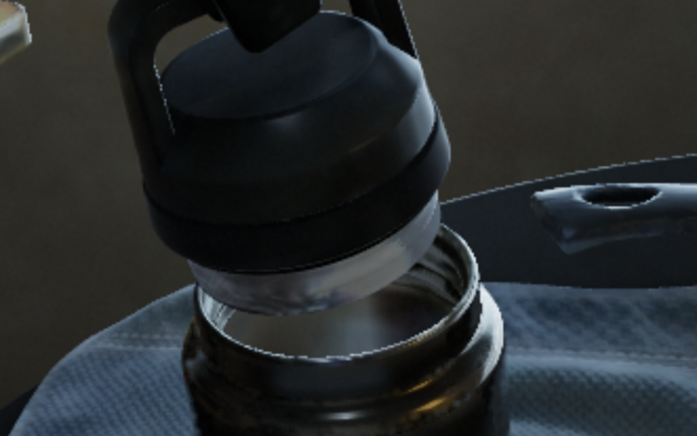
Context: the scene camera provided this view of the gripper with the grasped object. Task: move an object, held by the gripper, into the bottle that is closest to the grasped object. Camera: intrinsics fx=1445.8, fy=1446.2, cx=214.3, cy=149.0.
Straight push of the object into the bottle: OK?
No. Tilt the object's tail end 7° to the right and 2° away from the viewer, pivoting on its leading end. Move the object 4 mm to the right and 12 mm toward the viewer. Then slide it straight in.
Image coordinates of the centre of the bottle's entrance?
(334, 275)
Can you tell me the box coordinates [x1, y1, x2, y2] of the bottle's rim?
[200, 206, 469, 357]
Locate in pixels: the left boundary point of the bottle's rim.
(199, 291)
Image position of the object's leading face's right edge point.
(440, 206)
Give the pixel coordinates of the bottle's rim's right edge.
(470, 259)
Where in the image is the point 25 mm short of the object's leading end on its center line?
(291, 155)
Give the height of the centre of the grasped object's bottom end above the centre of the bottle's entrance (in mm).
6
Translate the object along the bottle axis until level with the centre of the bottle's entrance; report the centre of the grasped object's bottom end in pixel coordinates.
(316, 253)
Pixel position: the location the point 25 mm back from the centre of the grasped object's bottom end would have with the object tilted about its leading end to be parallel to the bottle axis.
(303, 151)
